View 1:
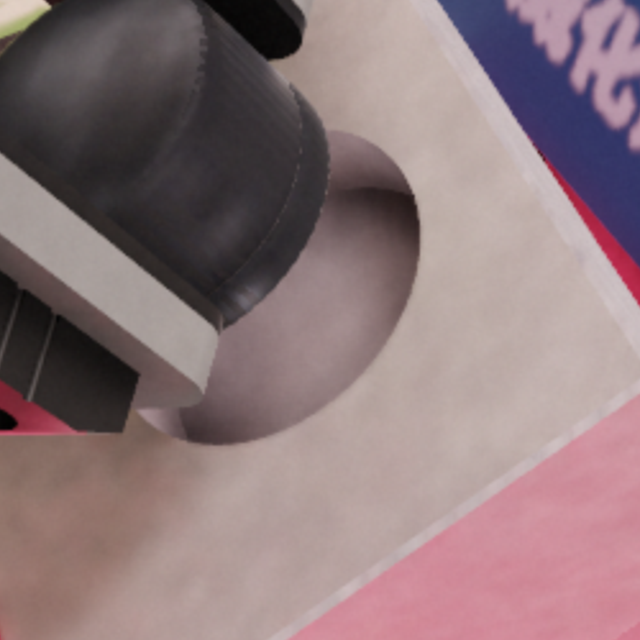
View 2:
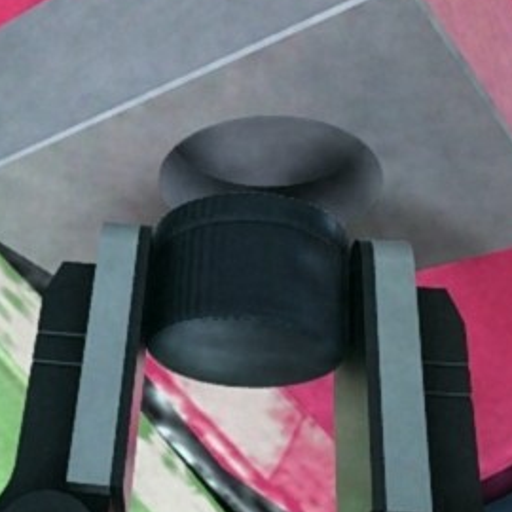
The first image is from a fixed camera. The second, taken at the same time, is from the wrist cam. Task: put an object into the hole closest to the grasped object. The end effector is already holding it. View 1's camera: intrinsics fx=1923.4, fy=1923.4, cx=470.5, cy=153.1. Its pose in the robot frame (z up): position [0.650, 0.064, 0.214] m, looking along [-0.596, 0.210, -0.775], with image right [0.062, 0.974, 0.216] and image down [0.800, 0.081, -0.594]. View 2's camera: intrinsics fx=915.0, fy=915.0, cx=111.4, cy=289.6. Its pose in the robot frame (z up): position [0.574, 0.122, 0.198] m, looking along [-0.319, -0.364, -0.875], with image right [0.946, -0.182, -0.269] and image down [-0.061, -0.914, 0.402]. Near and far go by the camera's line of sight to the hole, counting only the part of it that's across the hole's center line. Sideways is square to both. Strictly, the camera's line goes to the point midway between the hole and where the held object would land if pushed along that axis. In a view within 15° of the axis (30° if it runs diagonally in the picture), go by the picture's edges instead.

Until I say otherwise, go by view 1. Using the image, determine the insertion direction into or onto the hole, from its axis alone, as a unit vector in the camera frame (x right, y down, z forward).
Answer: [0.43, 0.52, 0.74]
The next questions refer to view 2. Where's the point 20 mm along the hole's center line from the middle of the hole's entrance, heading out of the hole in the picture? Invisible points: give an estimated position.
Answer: (265, 307)
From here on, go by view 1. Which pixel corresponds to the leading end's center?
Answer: (198, 216)
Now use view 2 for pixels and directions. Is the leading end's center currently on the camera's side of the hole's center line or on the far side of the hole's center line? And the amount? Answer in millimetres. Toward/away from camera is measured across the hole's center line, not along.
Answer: far side, 2.1 mm
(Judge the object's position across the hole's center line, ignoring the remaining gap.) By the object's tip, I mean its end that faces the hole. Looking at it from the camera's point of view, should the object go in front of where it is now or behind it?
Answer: front
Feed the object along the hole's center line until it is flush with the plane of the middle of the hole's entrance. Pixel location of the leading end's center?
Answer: (251, 193)
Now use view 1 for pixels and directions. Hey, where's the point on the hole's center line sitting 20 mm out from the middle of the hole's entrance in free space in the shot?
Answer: (136, 167)
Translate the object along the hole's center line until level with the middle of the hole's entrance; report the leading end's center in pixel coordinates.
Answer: (246, 259)
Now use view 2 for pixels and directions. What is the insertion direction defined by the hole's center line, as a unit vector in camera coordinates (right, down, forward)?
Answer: [0.10, -0.88, 0.46]
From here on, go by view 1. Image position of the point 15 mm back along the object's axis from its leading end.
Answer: (93, 127)
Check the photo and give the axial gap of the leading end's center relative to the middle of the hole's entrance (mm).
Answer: 8.1 mm
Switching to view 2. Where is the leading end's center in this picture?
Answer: (250, 240)
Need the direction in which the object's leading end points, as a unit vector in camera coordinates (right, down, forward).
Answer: [0.10, -0.90, 0.42]
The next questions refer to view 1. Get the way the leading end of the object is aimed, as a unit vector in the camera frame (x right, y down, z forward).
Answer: [0.48, 0.51, 0.71]
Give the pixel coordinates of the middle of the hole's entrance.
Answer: (261, 280)
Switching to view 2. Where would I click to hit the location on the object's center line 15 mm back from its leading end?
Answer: (246, 336)
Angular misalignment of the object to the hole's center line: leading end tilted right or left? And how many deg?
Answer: 0°
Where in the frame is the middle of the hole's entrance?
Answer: (268, 185)
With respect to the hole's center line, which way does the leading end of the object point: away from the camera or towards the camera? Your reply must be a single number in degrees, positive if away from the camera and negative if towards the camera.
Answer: -3
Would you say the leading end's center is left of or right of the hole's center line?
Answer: left
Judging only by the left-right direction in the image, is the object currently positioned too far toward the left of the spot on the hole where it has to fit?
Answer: Yes
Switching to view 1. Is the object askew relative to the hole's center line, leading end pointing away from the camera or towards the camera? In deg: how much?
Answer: towards, 3°
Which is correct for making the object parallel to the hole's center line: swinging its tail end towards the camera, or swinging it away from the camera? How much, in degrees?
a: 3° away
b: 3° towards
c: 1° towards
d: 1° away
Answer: b
